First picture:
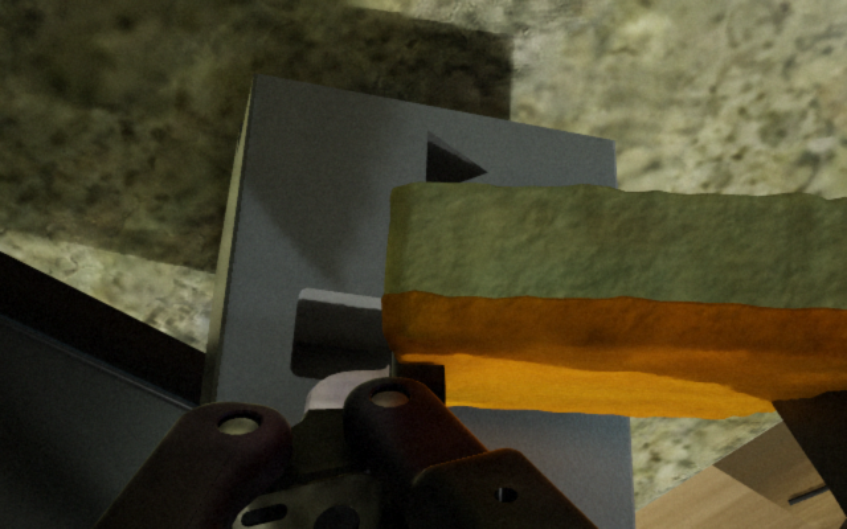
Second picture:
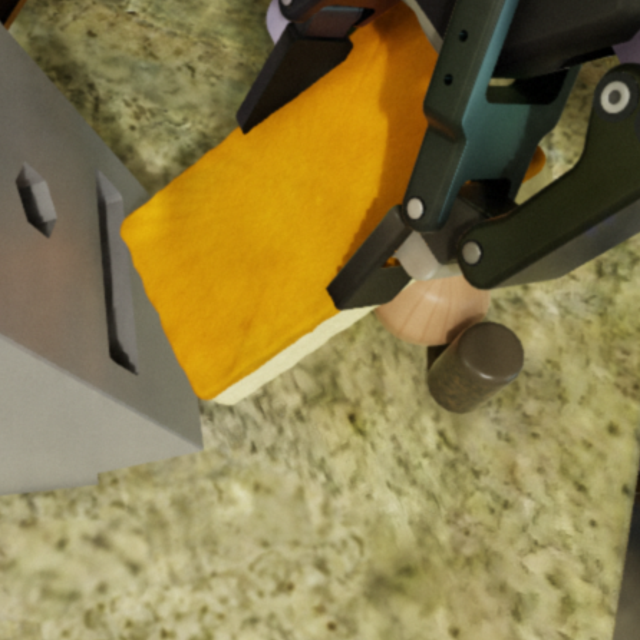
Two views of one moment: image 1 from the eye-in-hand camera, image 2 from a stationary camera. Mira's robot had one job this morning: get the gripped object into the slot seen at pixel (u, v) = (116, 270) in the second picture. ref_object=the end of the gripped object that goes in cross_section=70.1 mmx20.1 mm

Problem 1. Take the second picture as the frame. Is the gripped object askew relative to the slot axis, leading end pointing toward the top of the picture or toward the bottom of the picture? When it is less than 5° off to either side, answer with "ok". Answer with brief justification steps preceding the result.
Leading end at x=167, y=316
50 mm back along its center line: x=293, y=222
If it were straight, that would be at x=320, y=276
The difference has a component of 59.2 px toward the top of the picture
At about 3.33 px/mm, that's 59.2 / 3.33 = 17.8 mm
Its back end leans asin(17.8 / 50) = 21° that way, so its leading end points toward the bottom of the picture
So: Down

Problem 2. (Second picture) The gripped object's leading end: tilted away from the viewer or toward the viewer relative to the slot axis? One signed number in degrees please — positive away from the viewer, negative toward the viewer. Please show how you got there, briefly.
If it were straight, the gripped object would be seen about 72° from end-on
It's seen about 69° from end-on
Its back end leans 72 - 69 = 3° toward the viewer, so its leading end points away from the viewer
So: 3

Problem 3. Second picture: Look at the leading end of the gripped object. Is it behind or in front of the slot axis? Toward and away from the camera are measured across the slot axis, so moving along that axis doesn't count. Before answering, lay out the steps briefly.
The second picture: leading end at x=167, y=316, slot at x=116, y=270
The first picture: leading end at x=573, y=372, slot at x=441, y=349
Let g be the gap along the axis, d the offset away from the second picture's camera, and s the offset downward in the second picture
s ≈ 19.0 mm
In the second picture it looks 11.4 mm out along the axis: 0.93 g + 0.35 d - 0.01 s = 11.4
In the first picture it looks 25.8 mm across the axis (right is positive): -0.9 d + 0.43 s = 25.8
Solving: g = 19.8 mm, d = -19.6 mm
So: In front

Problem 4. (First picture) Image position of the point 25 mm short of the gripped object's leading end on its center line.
x=587, y=359

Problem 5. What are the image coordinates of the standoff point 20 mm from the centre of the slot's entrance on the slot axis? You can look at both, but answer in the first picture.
x=466, y=321

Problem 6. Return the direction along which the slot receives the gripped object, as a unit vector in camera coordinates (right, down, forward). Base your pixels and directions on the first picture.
[-0.27, 0.39, 0.88]

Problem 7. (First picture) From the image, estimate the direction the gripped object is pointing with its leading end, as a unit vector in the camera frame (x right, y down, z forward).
[0.04, 0.21, 0.98]

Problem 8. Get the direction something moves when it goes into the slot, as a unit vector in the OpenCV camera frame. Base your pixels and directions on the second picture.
[-0.94, 0.24, 0.23]

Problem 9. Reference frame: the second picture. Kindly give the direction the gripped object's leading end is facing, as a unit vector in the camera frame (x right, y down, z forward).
[-0.77, 0.56, 0.30]

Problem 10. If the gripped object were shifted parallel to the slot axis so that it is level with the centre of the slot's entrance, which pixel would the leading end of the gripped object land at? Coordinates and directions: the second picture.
x=111, y=331

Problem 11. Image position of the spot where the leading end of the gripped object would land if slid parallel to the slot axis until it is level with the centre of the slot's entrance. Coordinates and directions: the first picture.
x=541, y=396
